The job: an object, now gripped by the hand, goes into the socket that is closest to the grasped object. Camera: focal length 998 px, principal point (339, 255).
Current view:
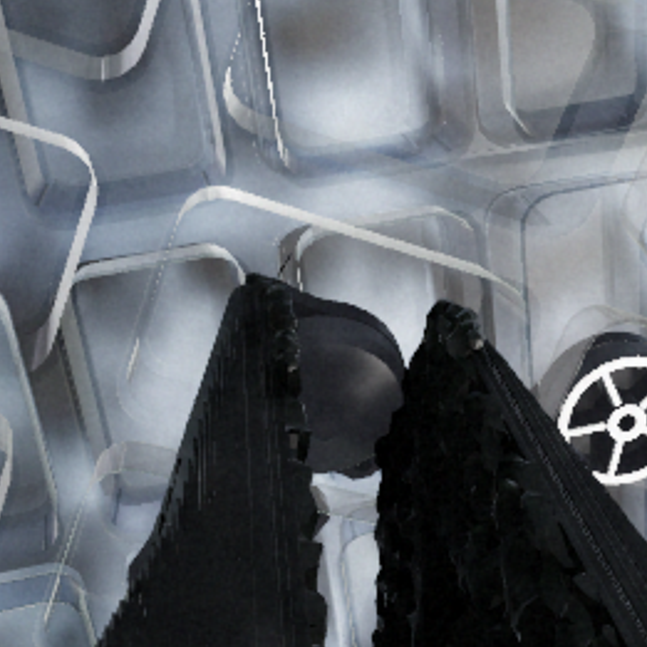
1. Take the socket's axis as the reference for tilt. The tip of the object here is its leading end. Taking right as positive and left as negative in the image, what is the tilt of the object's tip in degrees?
5°
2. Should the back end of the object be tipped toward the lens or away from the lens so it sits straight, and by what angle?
Toward the lens, 9°
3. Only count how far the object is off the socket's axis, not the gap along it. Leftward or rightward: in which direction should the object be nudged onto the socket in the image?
Rightward
